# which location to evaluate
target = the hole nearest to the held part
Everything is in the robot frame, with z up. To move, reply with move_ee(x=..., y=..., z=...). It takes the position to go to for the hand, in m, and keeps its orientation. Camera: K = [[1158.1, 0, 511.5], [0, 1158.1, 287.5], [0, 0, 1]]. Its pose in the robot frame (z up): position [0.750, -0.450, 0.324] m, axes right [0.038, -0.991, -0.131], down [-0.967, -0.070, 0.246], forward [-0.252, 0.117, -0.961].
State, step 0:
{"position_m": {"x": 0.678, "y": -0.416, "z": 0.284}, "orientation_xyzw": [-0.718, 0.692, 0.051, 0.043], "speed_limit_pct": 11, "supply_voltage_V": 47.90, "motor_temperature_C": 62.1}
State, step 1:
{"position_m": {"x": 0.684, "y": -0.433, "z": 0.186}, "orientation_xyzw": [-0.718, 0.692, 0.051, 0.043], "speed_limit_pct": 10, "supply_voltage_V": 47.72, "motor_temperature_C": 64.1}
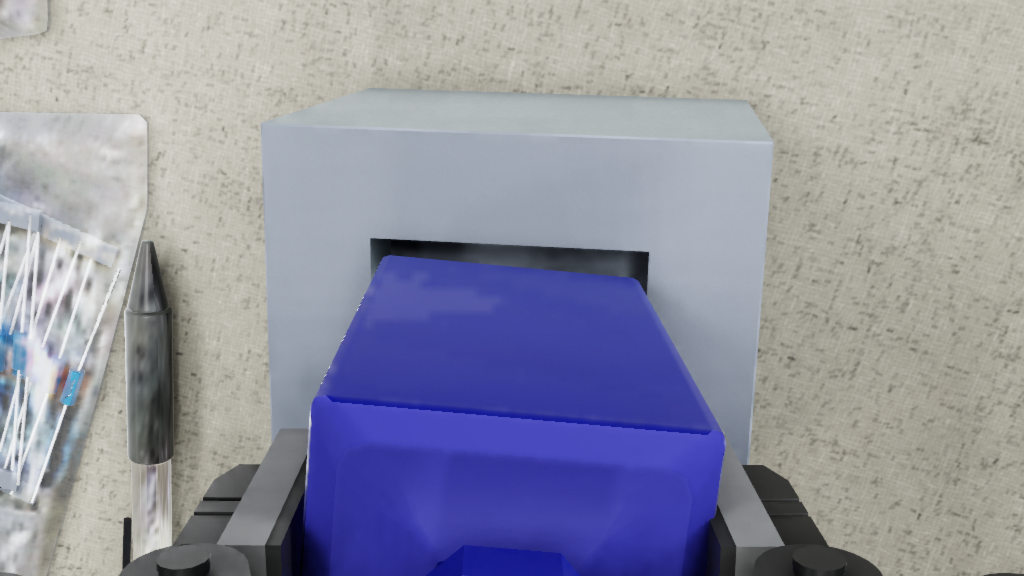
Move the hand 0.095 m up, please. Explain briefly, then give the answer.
Now at {"x": 0.684, "y": -0.433, "z": 0.186}
Move by {"x": 0.000, "y": 0.000, "z": 0.095}
x: 0.684 + 0.000 = 0.684
y: -0.433 + 0.000 = -0.433
z: 0.186 + 0.095 = 0.281
=> move_ee(x=0.684, y=-0.433, z=0.281)

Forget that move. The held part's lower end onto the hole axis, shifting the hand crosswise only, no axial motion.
move_ee(x=0.684, y=-0.433, z=0.186)
